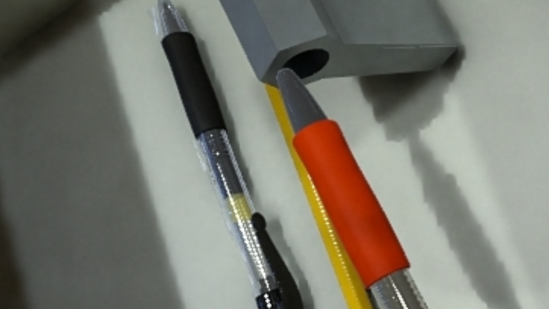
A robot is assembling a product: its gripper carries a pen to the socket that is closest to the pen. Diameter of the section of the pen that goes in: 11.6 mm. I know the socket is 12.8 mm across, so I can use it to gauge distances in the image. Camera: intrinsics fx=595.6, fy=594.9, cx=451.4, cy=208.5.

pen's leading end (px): (283, 72)
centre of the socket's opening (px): (305, 64)
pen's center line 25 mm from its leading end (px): (329, 161)
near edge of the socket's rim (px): (299, 52)
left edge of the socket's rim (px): (281, 75)
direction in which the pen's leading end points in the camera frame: [-0.47, -0.86, 0.19]
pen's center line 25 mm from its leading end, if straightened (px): (328, 162)
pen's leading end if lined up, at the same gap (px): (306, 67)
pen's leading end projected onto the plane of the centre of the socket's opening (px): (282, 69)

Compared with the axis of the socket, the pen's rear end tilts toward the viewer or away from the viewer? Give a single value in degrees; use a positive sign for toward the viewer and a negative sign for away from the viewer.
1.4

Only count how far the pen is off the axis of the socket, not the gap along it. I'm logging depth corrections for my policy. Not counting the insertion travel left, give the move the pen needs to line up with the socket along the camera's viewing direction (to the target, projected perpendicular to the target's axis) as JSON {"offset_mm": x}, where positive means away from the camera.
{"offset_mm": 2.5}

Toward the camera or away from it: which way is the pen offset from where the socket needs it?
Toward

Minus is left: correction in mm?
5.4 mm

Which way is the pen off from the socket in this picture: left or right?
left
